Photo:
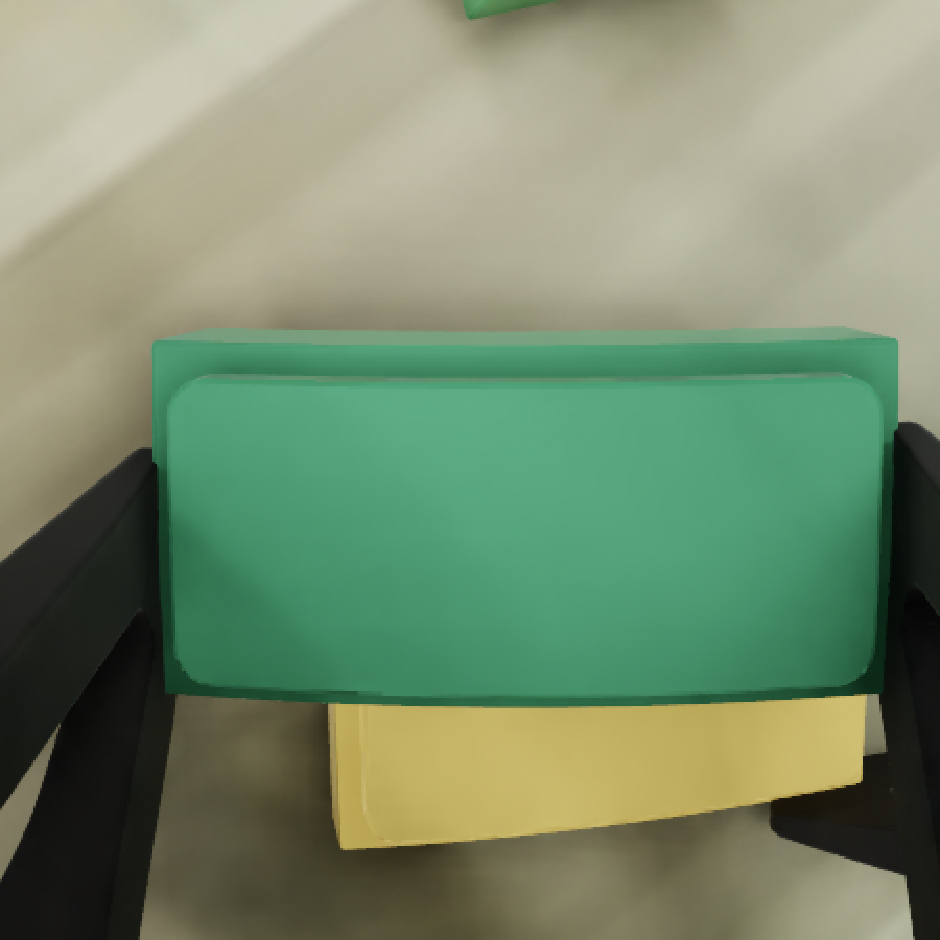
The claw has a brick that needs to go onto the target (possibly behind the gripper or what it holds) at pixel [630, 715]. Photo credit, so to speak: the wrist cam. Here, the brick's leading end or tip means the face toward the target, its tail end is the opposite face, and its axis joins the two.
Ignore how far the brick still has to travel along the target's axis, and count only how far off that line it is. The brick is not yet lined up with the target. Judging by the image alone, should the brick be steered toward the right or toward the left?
Toward the right
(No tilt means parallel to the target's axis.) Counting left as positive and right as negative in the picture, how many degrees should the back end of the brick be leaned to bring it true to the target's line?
-13°
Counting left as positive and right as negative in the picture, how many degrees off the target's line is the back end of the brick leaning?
13°
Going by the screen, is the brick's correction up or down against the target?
The correction is down on the screen.
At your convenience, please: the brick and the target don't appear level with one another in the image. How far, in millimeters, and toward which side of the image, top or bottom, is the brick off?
Toward the top, 27.8 mm
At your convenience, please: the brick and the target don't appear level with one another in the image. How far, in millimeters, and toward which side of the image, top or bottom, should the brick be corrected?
Toward the bottom, 27.8 mm
